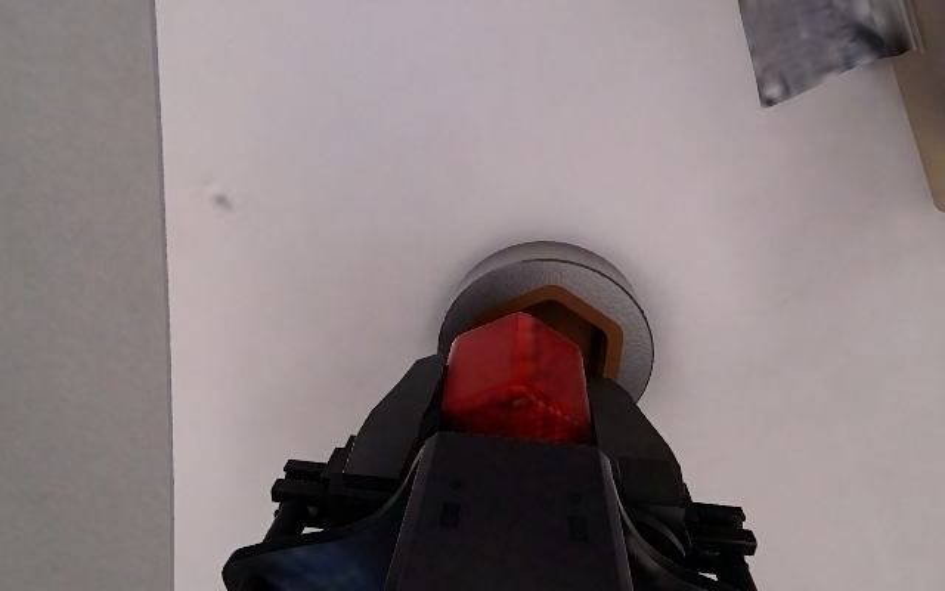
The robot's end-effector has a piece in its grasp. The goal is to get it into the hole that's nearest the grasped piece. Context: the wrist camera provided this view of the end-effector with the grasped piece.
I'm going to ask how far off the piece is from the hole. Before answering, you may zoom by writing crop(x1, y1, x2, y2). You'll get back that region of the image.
crop(340, 200, 660, 520)
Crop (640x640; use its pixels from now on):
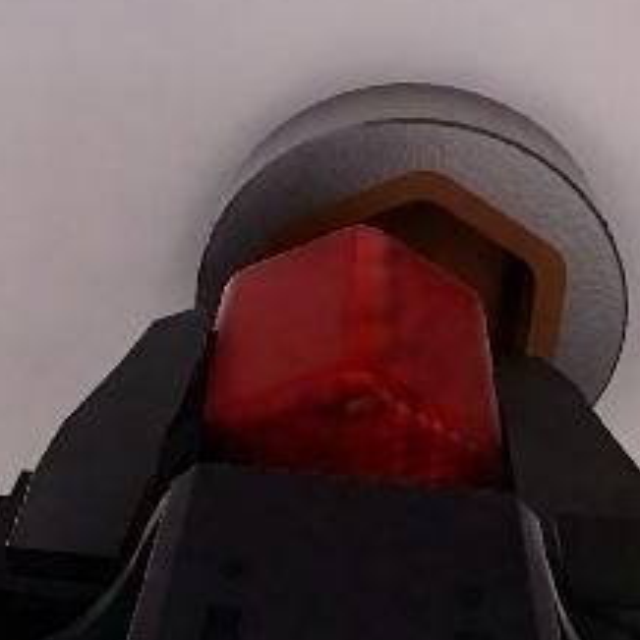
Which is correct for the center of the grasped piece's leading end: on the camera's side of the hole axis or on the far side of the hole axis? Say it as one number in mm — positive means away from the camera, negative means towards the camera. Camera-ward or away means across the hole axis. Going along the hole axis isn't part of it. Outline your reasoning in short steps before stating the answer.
Leading end at (349, 345), hole at (406, 320)
Gap along the axis ≈ 13.6 mm
Pushed straight in, it lands at (352, 302)
Its miss has a component of 16.1 px towards the camera
Scale that way ≈ 5.15 px/mm
Offset = 16.1 / 5.15 = 3.1 mm
=> -3.1
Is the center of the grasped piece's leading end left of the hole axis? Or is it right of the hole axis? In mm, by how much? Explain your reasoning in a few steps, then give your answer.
Leading end at (349, 345), hole at (406, 320)
Gap along the axis ≈ 13.6 mm
Pushed straight in, it lands at (352, 302)
Its miss has a component of 54.6 px left
Scale that way ≈ 5.95 px/mm
Offset = 54.6 / 5.95 = 9.2 mm
=> left, 9.2 mm
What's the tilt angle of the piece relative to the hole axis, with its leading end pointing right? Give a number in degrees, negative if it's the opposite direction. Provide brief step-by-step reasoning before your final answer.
Leading end at (349, 345)
30 mm back along its center line: (341, 464)
If it were straight, that would be at (340, 464)
The difference has a component of 1.6 px right
At about 7.55 px/mm, that's 1.6 / 7.55 = 0.2 mm
Its tail end leans asin(0.2 / 30) = 0° that way
=> 0
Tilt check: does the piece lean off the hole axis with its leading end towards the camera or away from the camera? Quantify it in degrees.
0°
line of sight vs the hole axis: 31°
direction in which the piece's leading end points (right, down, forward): [0.10, -0.40, 0.91]
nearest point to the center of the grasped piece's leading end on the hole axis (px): (407, 364)
